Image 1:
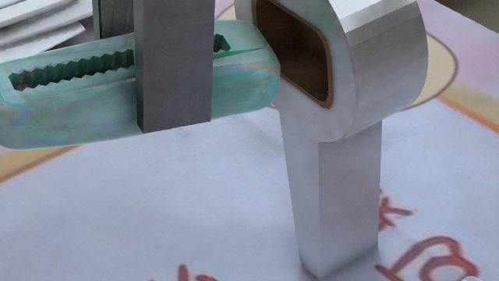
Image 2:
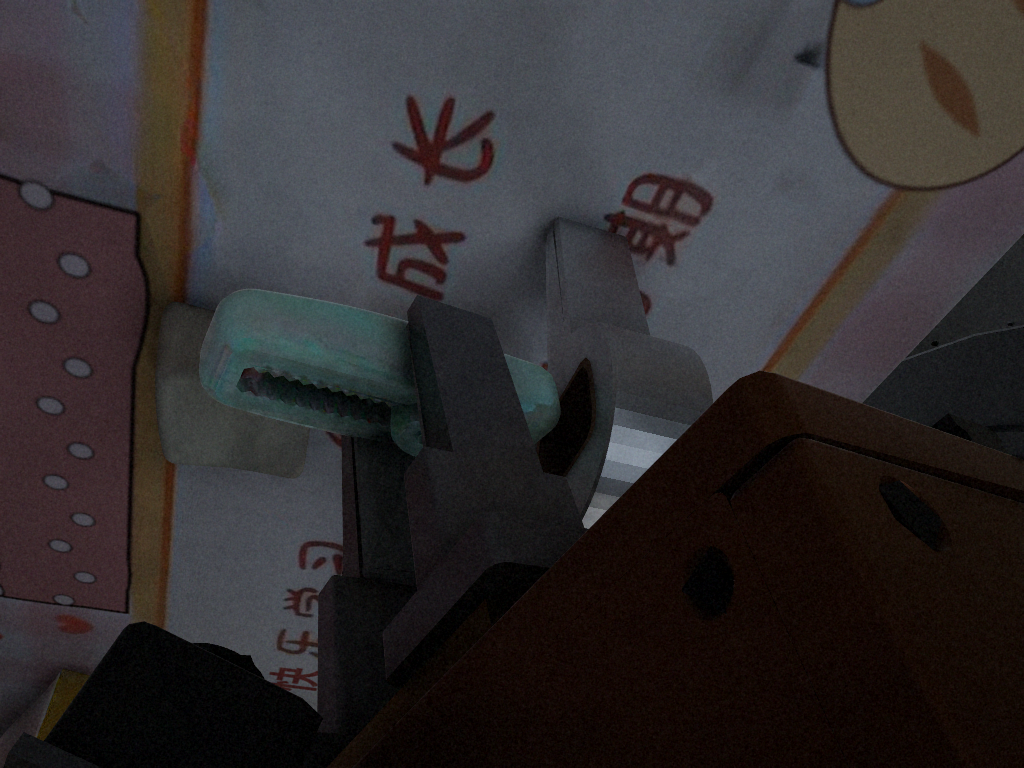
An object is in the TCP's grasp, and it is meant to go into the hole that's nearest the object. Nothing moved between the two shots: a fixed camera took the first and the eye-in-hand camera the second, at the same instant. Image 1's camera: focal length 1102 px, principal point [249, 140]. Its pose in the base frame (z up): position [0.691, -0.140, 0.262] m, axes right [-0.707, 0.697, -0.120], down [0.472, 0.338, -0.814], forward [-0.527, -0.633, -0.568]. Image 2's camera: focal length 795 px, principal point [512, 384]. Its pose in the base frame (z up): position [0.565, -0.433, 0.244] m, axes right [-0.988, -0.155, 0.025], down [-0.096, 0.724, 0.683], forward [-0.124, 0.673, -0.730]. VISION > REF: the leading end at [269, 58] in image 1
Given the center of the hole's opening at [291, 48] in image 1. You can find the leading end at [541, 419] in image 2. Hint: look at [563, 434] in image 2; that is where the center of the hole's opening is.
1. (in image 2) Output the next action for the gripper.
Tilt the object's back end 13° away from the viewer, pivoting on its leading end. Twist it 7° anticlockwise, as seen from its back end. Move the object 0.2 cm toward the bottom of the picture. Then slide it straight in.
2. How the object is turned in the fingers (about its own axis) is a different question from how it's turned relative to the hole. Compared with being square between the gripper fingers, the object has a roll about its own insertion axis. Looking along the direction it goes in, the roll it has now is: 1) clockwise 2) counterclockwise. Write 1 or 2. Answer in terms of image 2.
1
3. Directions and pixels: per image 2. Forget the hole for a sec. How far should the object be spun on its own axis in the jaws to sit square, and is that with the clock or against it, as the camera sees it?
11 degrees against the clock
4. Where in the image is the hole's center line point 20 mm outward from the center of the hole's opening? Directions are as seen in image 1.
[223, 79]
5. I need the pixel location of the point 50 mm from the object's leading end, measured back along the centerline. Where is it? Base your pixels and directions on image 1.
[70, 95]
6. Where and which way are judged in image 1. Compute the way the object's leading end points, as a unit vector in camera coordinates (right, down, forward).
[0.91, -0.19, 0.37]
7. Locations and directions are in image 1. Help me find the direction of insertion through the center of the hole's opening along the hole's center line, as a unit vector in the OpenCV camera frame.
[0.82, -0.40, 0.40]
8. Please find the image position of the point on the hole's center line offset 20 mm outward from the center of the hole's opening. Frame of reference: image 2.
[475, 414]
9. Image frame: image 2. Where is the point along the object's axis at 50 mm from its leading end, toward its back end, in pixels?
[316, 365]
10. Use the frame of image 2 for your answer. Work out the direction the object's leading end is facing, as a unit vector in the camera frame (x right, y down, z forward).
[0.86, 0.22, 0.46]
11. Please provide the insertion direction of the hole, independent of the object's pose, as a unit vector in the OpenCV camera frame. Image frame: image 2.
[0.94, 0.23, 0.25]
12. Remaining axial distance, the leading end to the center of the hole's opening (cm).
0.6 cm
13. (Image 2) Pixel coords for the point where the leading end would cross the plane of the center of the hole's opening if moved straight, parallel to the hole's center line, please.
[565, 425]
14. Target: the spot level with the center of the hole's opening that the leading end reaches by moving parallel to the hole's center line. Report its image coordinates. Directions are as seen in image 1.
[287, 50]
